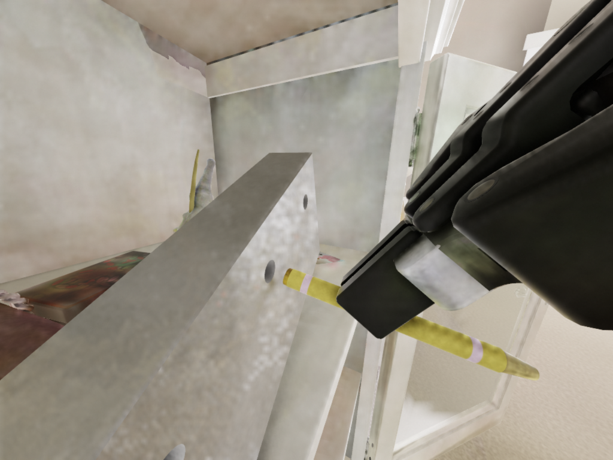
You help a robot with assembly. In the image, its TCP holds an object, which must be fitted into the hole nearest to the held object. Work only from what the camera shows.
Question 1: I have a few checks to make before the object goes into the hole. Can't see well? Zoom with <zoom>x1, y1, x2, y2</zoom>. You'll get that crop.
<zoom>260, 240, 360, 340</zoom>
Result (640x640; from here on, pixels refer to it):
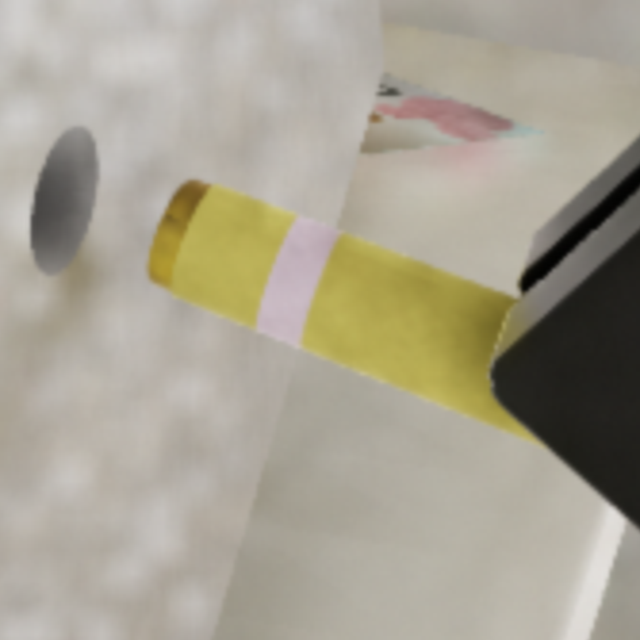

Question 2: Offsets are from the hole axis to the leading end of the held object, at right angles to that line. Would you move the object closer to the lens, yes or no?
Yes

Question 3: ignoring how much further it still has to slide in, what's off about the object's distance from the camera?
it's too far

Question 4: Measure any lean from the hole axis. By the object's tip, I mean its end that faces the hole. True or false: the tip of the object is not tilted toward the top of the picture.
False

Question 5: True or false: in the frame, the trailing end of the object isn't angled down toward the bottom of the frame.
False

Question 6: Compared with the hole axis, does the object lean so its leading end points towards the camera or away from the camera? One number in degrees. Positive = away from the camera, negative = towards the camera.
-6
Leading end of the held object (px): (168, 228)
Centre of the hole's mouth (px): (66, 199)
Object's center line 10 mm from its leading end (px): (305, 282)
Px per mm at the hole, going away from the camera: 6.5
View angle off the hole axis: 66°
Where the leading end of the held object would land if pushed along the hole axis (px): (108, 218)
